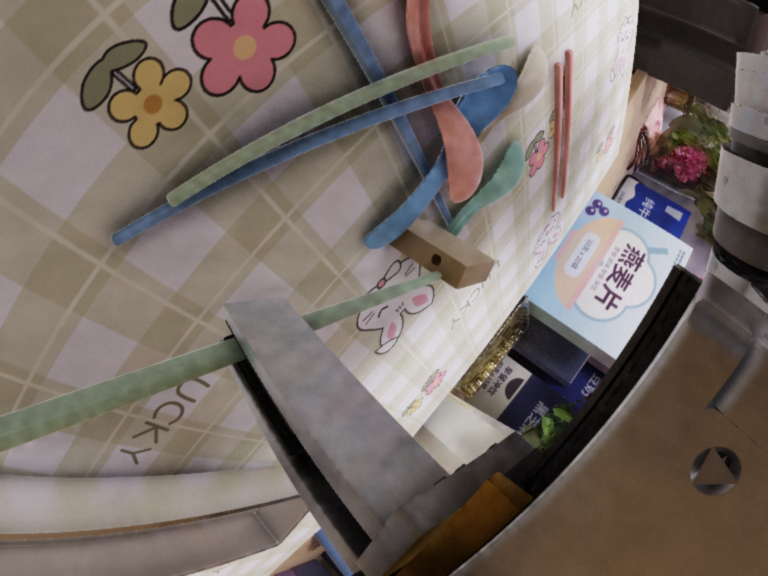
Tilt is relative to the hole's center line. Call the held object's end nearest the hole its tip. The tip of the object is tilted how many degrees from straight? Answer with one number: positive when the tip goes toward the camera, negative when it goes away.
-3.5°
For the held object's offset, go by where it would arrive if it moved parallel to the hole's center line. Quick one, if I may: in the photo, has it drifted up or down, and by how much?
Down, 9.0 mm
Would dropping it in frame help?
No
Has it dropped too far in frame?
Yes
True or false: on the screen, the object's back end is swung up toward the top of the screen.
False
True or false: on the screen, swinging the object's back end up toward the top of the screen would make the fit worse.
False
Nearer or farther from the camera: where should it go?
farther
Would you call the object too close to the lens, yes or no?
Yes
